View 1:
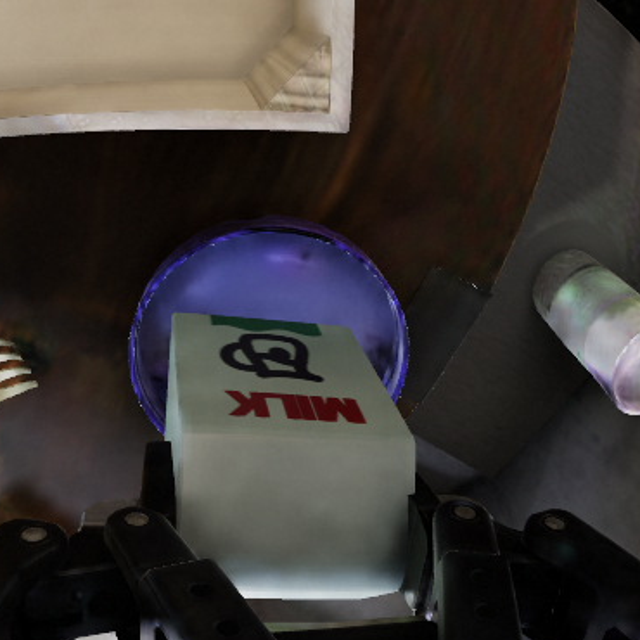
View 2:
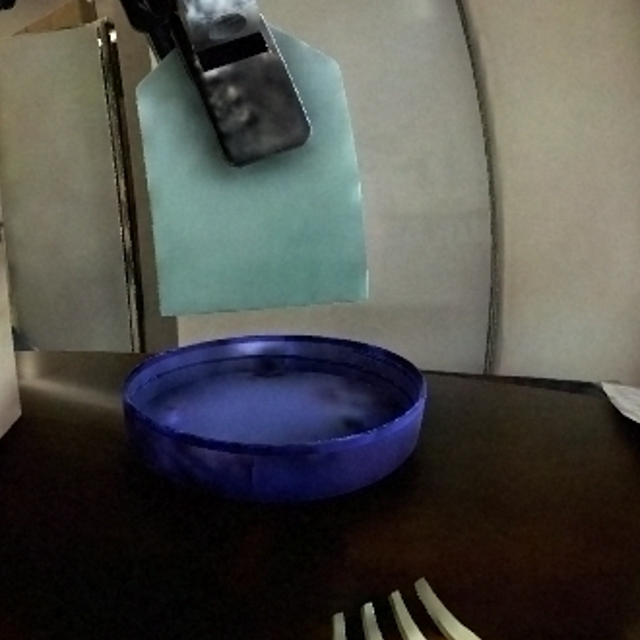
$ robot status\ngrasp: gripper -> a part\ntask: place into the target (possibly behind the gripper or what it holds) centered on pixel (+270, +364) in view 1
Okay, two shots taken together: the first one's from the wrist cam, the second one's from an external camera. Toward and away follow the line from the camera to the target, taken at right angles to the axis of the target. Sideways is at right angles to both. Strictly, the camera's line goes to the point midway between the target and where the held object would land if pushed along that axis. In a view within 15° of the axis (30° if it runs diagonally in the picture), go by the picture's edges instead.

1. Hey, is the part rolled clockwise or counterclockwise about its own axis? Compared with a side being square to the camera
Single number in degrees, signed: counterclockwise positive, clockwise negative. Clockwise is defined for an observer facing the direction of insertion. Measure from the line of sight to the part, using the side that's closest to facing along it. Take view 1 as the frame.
-18.8
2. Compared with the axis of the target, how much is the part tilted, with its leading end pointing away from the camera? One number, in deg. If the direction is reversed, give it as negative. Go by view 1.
1.4
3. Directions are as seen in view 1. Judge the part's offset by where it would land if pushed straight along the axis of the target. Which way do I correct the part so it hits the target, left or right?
right
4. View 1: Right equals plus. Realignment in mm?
6.5 mm
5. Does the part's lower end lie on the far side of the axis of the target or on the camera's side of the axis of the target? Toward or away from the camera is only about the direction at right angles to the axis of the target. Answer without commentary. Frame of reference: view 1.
camera's side
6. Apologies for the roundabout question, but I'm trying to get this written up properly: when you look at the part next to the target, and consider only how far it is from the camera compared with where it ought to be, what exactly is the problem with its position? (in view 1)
It's too close to the camera
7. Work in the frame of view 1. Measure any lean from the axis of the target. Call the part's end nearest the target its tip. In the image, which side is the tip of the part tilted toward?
Left
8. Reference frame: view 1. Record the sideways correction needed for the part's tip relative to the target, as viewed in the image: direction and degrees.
Right, 3.7°
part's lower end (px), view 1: [253, 394]
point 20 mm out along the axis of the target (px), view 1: [275, 398]
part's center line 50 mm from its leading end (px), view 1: [277, 508]
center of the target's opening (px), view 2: [275, 375]
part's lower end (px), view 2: [261, 296]
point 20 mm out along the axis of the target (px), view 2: [275, 310]
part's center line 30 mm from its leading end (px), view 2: [251, 188]
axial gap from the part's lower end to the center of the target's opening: 25.7 mm
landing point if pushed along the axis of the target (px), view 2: [261, 384]
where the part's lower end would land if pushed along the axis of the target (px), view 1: [249, 350]
